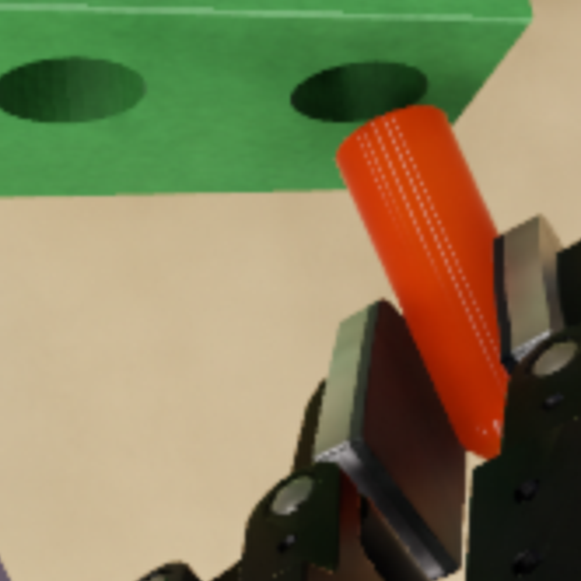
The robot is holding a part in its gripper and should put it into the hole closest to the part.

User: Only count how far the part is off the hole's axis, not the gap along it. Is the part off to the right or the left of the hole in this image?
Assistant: The right
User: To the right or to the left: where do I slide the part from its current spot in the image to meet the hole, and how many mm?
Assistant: To the left, 3.2 mm
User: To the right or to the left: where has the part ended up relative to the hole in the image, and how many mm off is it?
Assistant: To the right, 3.2 mm
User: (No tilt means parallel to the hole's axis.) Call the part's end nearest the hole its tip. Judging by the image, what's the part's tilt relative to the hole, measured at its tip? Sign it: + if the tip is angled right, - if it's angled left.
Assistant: -14°
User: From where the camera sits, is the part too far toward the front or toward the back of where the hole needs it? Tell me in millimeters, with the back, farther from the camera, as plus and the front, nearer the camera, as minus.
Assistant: +2.3 mm
